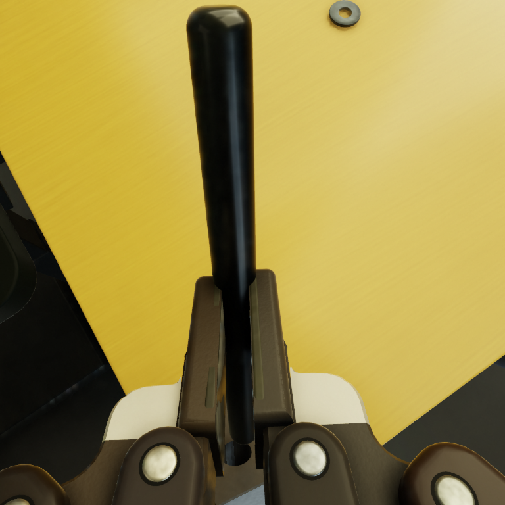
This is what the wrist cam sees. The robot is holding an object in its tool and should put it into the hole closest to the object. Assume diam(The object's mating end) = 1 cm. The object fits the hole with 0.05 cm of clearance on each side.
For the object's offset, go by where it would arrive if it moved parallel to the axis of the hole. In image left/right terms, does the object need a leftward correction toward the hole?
Yes
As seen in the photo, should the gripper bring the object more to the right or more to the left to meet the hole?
It should bring it more to the left.
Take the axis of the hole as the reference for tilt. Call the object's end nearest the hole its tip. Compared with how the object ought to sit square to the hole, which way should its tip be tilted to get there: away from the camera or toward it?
Toward it
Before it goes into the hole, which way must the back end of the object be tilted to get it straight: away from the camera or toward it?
The back end must be tilted 20° away from the camera.
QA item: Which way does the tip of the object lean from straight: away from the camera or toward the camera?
The tip leans 20° away from the camera.
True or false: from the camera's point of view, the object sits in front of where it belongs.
False
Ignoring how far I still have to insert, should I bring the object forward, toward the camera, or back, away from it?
I should bring it forward.
